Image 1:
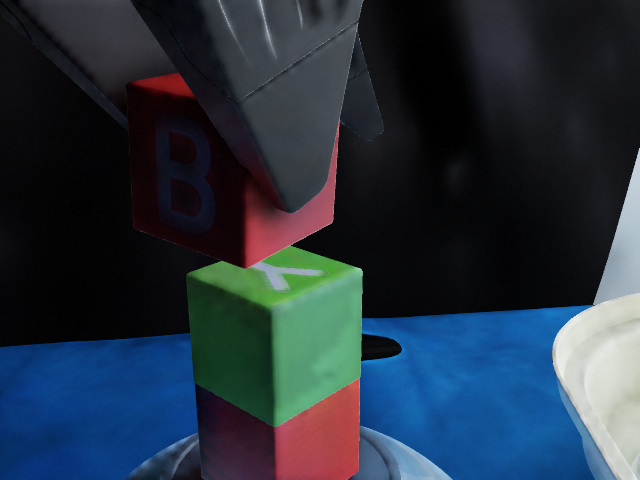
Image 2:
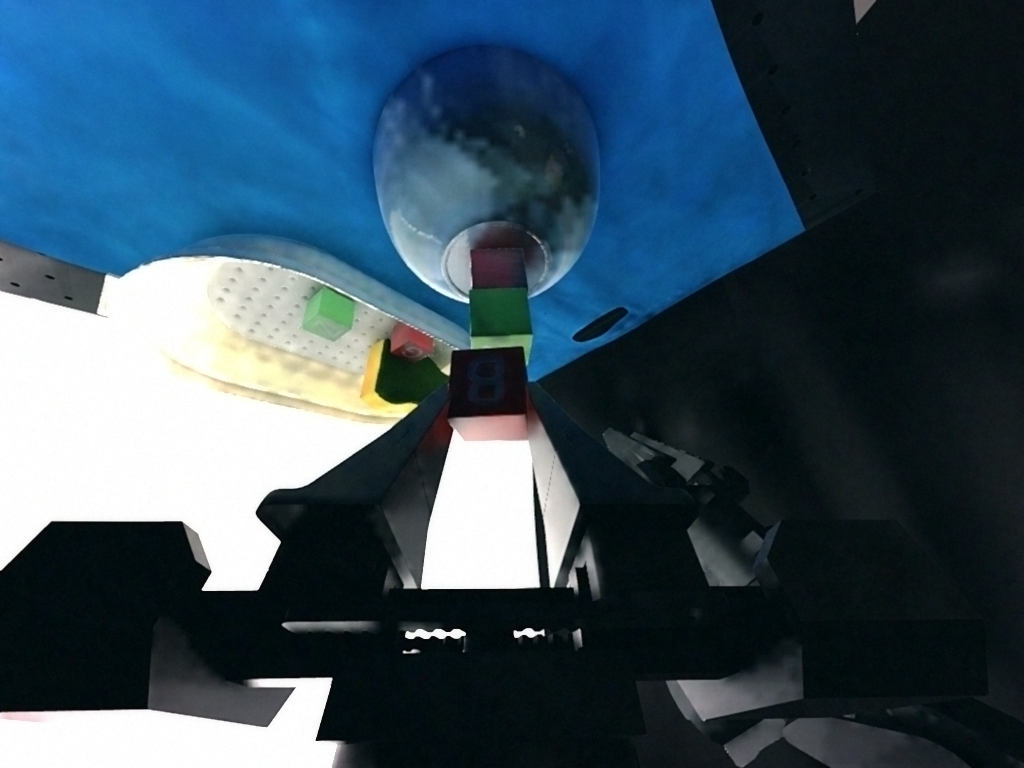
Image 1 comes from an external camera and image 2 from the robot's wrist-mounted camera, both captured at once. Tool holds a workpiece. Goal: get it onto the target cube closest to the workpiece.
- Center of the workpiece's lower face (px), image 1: (235, 226)
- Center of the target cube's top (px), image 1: (274, 270)
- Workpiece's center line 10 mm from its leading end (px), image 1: (236, 180)
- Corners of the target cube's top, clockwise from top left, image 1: (184, 272), (276, 240), (364, 268), (272, 309)
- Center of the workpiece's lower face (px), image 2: (492, 366)
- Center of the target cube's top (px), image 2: (501, 353)
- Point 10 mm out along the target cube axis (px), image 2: (502, 370)
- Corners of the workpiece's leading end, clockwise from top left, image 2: (451, 349), (523, 344), (528, 380), (467, 383)
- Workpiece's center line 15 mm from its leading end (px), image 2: (491, 396)
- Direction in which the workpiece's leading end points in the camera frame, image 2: [0.00, -0.89, 0.46]
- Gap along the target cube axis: 16.1 mm
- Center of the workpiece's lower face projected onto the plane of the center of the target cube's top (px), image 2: (490, 335)
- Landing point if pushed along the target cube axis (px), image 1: (239, 297)
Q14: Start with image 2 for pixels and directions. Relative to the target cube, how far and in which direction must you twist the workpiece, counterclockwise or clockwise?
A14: Twist it 9° clockwise.
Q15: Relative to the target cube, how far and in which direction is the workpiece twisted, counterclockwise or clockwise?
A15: It's twisted 9° counterclockwise.
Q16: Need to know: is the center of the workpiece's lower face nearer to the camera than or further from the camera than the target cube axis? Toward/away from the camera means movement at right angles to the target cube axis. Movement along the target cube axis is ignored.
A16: Nearer
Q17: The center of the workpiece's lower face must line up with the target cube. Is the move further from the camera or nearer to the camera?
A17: Further
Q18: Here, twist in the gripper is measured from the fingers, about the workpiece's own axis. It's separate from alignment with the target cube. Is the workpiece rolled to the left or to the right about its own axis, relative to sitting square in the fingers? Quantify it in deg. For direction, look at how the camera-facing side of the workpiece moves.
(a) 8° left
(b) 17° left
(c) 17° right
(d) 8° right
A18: a
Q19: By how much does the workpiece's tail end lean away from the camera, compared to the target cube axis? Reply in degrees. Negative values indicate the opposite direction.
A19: -1
